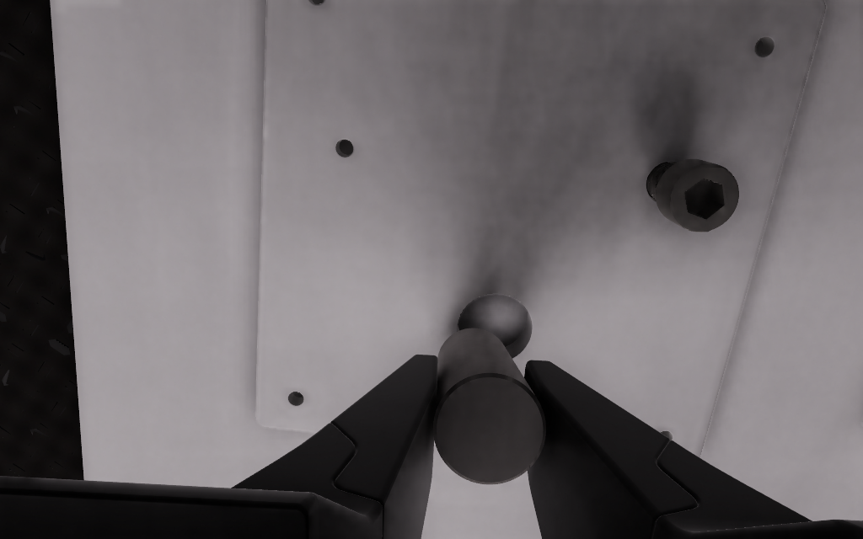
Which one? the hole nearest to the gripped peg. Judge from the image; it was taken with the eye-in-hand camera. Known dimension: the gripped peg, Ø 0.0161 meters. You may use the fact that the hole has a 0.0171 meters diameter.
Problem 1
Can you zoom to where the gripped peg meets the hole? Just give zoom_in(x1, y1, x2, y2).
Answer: zoom_in(240, 159, 620, 539)
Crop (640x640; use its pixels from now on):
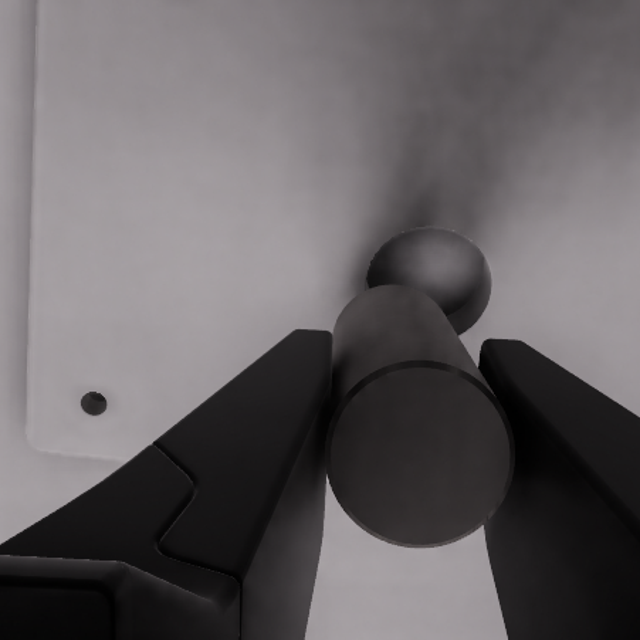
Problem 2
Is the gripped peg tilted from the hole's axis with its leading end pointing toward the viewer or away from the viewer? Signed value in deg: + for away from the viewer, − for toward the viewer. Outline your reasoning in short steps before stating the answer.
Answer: If it were straight, the gripped peg would be seen about 26° from end-on
It's seen about 11° from end-on
Its back end leans 26 - 11 = 15° toward the viewer, so its leading end points away from the viewer
Final answer: 15
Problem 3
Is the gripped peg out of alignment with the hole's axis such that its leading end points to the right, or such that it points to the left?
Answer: Left
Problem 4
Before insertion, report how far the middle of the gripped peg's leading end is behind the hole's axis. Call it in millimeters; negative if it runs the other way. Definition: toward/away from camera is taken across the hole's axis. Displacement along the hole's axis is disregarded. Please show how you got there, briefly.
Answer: Leading end at (391, 344), hole at (428, 286)
Gap along the axis ≈ 6.7 mm
Pushed straight in, it lands at (389, 323)
Its miss has a component of 30.3 px away from the viewer
Scale that way ≈ 6.64 px/mm
Offset = 30.3 / 6.64 = 4.6 mm
Final answer: 4.6
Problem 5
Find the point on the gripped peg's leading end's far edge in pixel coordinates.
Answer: (402, 403)
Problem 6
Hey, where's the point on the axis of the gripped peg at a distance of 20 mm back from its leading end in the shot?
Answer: (400, 378)
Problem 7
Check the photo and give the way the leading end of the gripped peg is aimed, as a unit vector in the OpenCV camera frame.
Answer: [0.02, -0.03, 1.00]
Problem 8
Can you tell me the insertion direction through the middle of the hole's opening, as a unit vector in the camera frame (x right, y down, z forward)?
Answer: [0.01, -0.29, 0.96]
